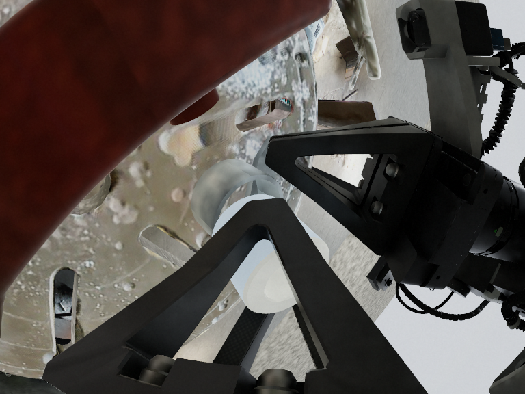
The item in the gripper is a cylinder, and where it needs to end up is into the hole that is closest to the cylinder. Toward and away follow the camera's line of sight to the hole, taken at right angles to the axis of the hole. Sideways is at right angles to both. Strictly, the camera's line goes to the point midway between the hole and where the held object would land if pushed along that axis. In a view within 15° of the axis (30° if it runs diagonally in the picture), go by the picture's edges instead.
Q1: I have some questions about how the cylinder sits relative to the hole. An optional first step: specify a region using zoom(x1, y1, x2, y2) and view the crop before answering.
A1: zoom(180, 120, 360, 300)
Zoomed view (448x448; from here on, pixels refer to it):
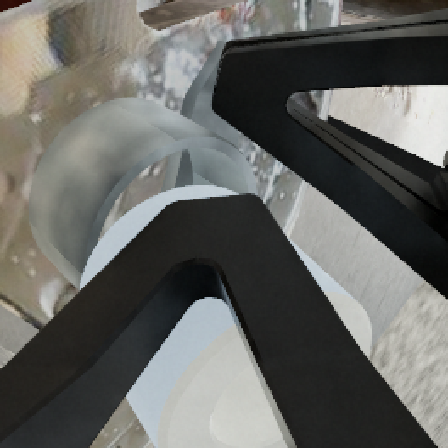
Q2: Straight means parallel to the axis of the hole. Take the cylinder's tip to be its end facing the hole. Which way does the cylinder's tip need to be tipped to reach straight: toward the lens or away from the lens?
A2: Toward the lens, by 6°.
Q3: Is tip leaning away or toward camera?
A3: away
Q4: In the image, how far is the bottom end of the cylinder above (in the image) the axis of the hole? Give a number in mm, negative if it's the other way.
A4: -5.4
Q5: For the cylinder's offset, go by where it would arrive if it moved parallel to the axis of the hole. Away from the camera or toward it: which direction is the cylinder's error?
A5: Toward the camera.
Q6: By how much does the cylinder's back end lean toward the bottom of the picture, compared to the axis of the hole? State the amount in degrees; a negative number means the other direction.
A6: 9
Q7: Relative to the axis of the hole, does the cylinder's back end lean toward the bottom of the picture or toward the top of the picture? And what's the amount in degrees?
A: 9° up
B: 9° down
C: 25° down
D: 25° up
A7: B
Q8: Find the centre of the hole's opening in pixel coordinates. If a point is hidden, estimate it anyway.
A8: (177, 236)
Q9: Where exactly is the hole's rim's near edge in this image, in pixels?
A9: (122, 191)
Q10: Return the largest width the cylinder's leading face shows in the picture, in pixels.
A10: 203 px
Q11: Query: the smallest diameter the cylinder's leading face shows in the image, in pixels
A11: 147 px
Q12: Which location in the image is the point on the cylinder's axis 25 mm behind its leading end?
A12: (249, 367)
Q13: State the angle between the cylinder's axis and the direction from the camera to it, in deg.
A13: 44°
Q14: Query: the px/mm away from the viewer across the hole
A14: 3.7
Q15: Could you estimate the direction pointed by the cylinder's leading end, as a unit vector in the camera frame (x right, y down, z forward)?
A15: [-0.47, -0.46, 0.76]
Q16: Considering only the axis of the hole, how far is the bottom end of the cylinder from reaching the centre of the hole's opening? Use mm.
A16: 9.6 mm
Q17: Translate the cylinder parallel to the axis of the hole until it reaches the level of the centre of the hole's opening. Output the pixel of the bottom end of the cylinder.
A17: (142, 246)
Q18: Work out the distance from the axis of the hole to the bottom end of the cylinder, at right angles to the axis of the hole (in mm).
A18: 8.0 mm
